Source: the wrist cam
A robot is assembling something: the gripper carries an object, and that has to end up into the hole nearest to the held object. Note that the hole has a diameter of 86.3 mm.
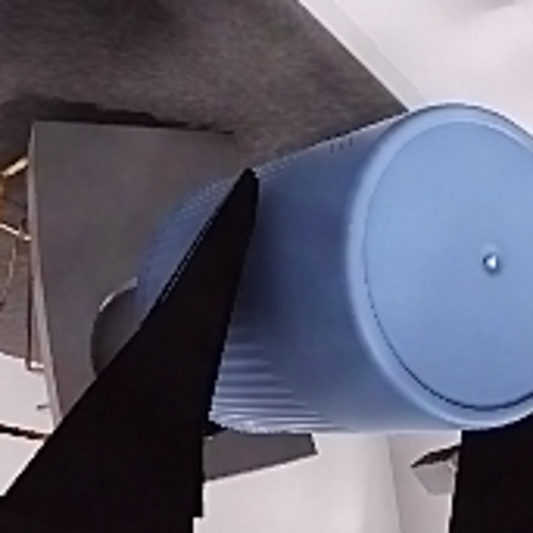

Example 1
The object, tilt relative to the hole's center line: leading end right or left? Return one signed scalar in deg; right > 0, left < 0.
1
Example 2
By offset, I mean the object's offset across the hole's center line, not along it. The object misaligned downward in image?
Yes
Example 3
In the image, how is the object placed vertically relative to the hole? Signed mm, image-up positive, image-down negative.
-9 mm
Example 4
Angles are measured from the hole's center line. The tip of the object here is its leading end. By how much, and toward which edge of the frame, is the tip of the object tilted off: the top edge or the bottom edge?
15° toward the top edge
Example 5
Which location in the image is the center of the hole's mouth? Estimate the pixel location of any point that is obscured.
(178, 353)
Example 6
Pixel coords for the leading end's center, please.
(265, 302)
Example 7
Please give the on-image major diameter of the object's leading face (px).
257 px
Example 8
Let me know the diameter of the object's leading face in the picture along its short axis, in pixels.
239 px
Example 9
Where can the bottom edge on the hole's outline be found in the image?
(167, 440)
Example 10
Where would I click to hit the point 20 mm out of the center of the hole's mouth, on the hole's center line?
(190, 344)
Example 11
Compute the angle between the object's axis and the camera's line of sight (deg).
21°
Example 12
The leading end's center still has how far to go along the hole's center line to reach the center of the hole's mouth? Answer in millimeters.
Hard to tell from this far: roughly 87 to 117 mm. A closer look would help.
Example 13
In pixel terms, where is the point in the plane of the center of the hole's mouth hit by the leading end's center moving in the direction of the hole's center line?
(173, 369)
